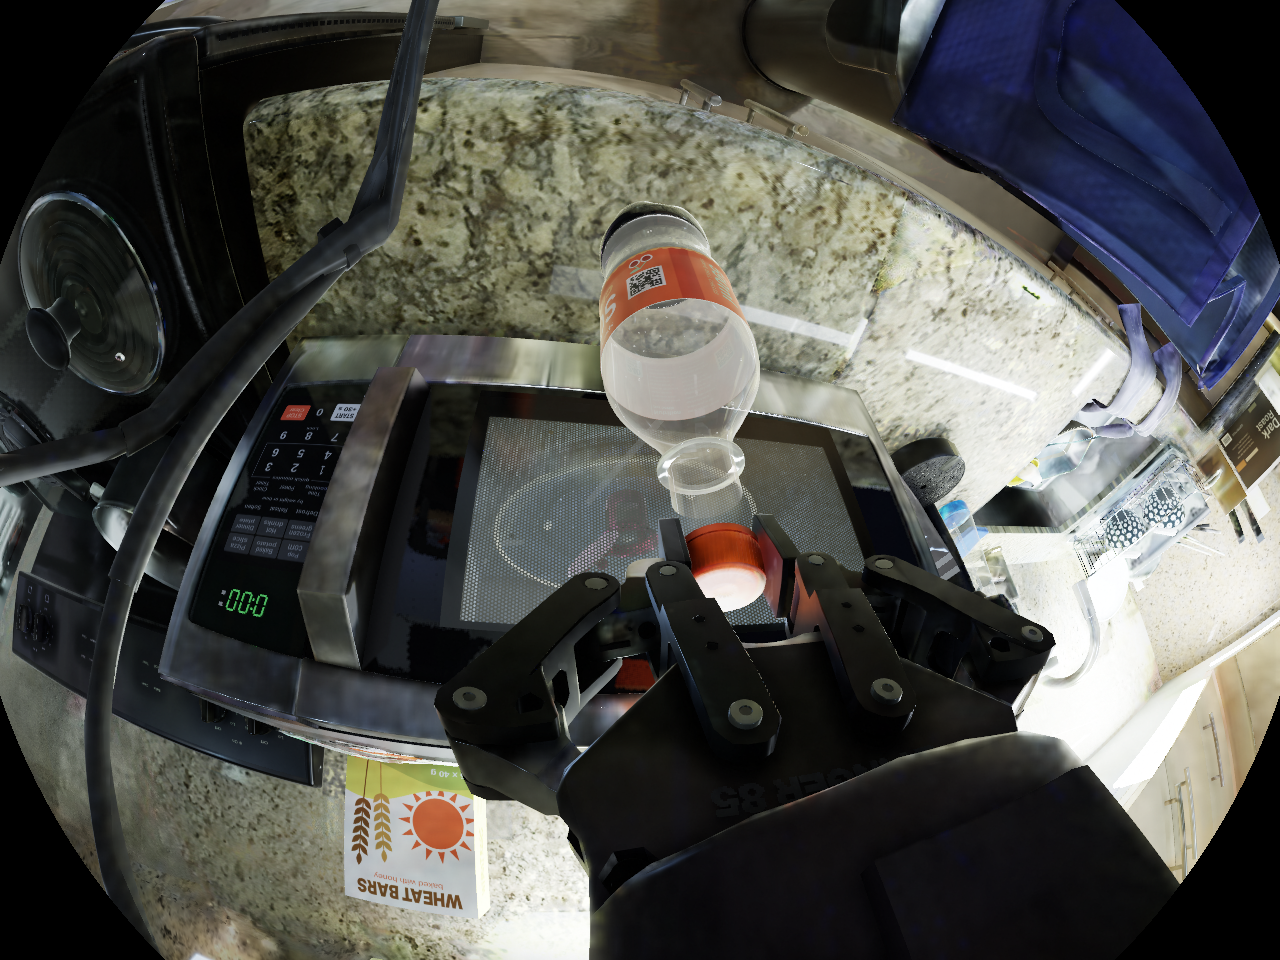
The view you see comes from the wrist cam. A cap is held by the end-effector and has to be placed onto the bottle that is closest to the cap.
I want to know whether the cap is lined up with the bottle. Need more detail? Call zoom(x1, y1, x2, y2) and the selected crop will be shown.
zoom(560, 400, 800, 640)
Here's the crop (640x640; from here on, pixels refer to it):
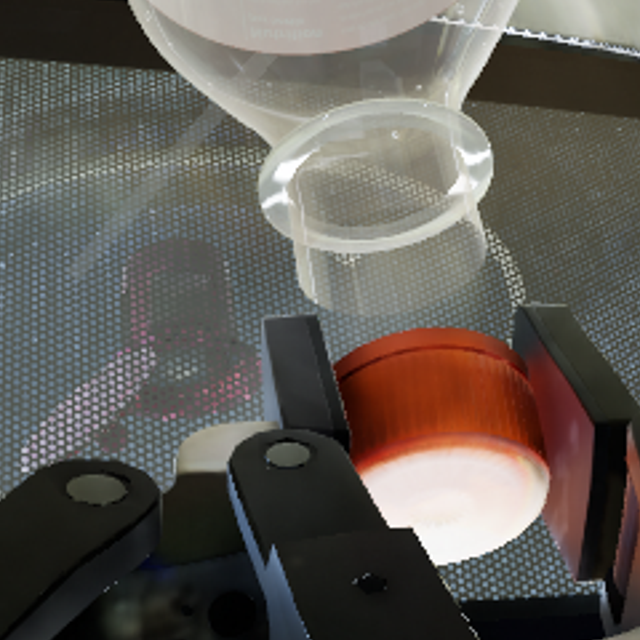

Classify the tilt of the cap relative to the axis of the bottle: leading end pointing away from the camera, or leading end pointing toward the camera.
Away

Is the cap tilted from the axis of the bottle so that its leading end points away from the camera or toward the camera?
Away

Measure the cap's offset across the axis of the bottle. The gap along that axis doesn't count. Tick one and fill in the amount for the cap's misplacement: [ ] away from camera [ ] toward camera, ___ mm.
Away from camera, 9.3 mm

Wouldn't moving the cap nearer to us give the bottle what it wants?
Yes

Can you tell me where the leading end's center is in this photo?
[421, 403]

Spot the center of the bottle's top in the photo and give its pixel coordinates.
[377, 186]

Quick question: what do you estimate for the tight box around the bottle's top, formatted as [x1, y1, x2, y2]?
[258, 107, 493, 254]

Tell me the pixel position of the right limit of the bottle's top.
[495, 163]

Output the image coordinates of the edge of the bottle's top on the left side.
[260, 209]

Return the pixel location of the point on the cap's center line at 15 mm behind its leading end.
[436, 496]

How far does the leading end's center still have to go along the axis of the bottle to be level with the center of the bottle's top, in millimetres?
29.2 mm

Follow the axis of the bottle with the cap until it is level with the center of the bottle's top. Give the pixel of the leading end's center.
[387, 223]
